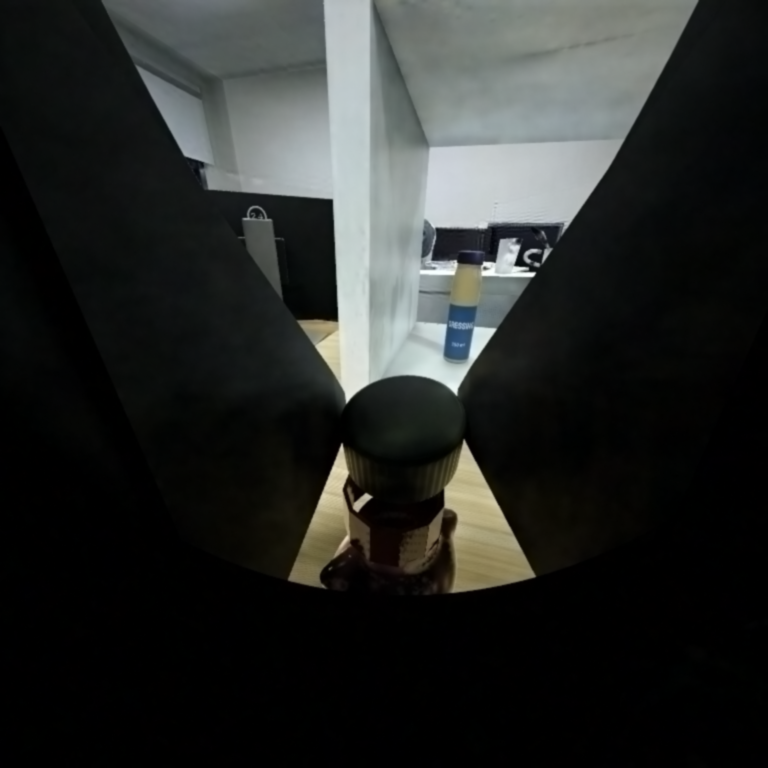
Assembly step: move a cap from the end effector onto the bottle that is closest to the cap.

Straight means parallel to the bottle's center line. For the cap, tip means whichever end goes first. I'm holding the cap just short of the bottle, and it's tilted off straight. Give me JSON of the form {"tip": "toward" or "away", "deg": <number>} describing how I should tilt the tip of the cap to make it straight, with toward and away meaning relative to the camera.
{"tip": "toward", "deg": 15.8}
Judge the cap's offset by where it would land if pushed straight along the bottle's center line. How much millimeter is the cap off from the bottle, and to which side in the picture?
1.9 mm to the right
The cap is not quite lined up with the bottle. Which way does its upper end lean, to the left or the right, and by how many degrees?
To the left, 3.0°
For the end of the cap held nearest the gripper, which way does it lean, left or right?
left
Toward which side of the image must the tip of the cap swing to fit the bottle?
Left
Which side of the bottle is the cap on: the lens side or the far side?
the far side
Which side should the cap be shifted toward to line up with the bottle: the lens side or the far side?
the lens side
